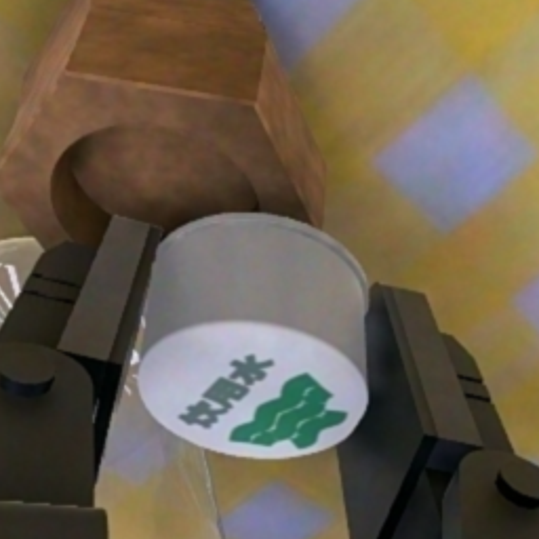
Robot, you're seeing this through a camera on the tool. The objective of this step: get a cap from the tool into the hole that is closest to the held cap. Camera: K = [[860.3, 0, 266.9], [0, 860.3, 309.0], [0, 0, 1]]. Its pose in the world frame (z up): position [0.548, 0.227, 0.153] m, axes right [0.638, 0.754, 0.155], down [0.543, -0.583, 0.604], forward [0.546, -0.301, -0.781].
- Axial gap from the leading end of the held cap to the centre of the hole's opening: 15 mm
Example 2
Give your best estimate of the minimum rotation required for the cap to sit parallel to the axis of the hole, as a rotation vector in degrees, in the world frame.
[-1, -1, 0]
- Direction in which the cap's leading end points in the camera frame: [0.09, -0.77, 0.63]
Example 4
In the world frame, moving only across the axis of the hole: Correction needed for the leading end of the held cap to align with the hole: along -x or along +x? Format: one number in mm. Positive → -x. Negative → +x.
11
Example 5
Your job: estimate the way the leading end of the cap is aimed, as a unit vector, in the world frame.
[-0.01, 0.33, -0.94]
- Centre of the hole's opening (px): [155, 210]
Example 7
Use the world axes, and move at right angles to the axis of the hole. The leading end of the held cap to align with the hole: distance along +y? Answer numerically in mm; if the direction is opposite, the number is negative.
-13
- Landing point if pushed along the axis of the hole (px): [266, 217]
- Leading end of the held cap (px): [257, 292]
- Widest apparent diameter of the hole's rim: 215 px
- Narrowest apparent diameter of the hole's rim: 151 px
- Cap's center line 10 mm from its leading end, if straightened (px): [249, 348]
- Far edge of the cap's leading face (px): [239, 355]
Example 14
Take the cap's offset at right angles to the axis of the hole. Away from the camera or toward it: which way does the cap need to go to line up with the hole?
away
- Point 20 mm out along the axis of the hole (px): [130, 308]
